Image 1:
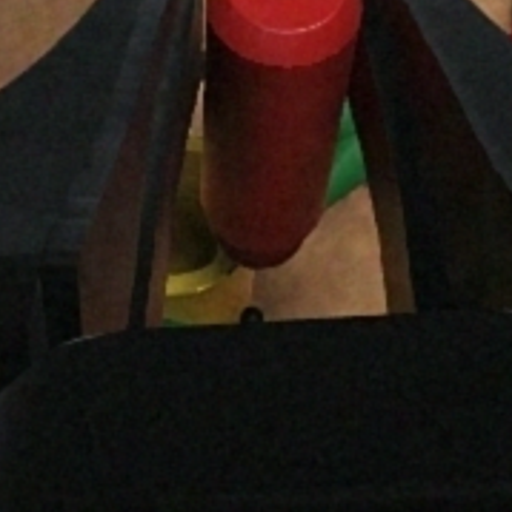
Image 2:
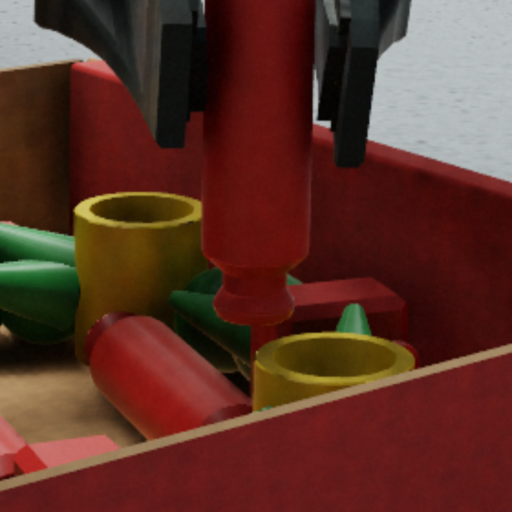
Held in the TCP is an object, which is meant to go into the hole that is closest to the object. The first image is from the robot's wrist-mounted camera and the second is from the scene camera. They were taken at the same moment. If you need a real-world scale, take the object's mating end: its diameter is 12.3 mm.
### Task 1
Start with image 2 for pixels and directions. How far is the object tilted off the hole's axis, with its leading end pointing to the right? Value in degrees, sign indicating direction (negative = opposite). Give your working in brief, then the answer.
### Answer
Leading end at (253, 315)
30 mm back along its center line: (257, 120)
If it were straight, that would be at (256, 119)
The difference has a component of 1.0 px to the right
At about 6.87 px/mm, that's 1.0 / 6.87 = 0.1 mm
Its tail end leans asin(0.1 / 30) = 0° that way
Answer: 0
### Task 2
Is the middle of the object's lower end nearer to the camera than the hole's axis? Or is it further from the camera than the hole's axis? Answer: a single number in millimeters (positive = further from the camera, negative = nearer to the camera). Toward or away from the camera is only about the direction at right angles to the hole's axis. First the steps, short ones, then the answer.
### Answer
Image 2: leading end at (253, 315), hole at (334, 357)
Image 1: leading end at (259, 229), hole at (175, 209)
Let g be the gap along the axis, d the offset away from image 2's camera, and s the offset to the right in image 2
s ≈ -12.2 mm
In image 2 it looks 6.0 mm out along the axis: 0.95 g + 0.32 d + 0.01 s = 6.0
In image 1 it looks -3.2 mm out along the axis: 0.45 g - 0.88 d + 0.16 s = -3.2
Solving: g = 5.1 mm, d = 4.0 mm
Answer: +4.0
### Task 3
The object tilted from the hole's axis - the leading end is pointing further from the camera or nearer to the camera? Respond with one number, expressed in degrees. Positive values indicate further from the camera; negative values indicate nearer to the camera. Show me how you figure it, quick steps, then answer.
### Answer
If it were straight, the object would be seen about 72° from end-on
It's seen about 72° from end-on
Its tail end leans 72 - 72 = 0°
Answer: 0
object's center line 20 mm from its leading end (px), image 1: (267, 153)
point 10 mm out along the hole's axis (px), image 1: (175, 173)
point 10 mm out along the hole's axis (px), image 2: (336, 293)
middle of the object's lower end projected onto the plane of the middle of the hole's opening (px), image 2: (253, 347)
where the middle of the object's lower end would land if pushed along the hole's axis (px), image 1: (257, 247)
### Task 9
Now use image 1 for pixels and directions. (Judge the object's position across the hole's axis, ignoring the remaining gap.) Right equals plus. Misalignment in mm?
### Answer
11.7 mm
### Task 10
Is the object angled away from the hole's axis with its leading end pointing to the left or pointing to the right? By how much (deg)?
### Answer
0°
